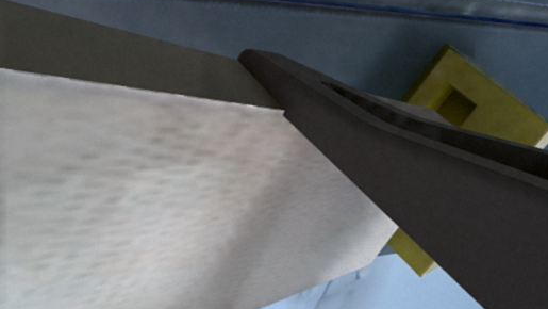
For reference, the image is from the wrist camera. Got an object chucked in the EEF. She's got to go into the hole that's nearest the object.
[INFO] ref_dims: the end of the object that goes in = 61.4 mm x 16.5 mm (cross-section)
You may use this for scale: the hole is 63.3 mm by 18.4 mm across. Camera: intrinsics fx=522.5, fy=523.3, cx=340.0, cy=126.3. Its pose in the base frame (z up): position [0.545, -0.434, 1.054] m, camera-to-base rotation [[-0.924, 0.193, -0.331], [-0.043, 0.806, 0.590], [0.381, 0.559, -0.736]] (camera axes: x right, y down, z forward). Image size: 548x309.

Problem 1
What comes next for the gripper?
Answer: Turn the object 2 degrees clockwise, as seen from its rear end. Move the object 16.5 mm up in the image and 8.1 mm farther from the camera. Then slide it straight in.
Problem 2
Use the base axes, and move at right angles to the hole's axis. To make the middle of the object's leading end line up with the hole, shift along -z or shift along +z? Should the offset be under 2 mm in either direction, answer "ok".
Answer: -z
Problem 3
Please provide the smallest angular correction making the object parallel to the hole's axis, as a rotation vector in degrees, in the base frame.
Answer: [0, -1, 0]
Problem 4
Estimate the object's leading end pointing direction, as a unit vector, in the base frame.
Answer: [-0.72, 0.54, -0.43]
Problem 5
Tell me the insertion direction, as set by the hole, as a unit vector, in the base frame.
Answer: [-0.72, 0.54, -0.44]
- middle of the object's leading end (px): [401, 188]
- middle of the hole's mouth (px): [417, 147]
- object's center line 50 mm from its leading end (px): [335, 196]
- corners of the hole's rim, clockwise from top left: [445, 80], [477, 105], [390, 212], [363, 185]
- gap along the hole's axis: 43.4 mm
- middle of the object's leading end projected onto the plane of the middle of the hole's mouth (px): [436, 183]
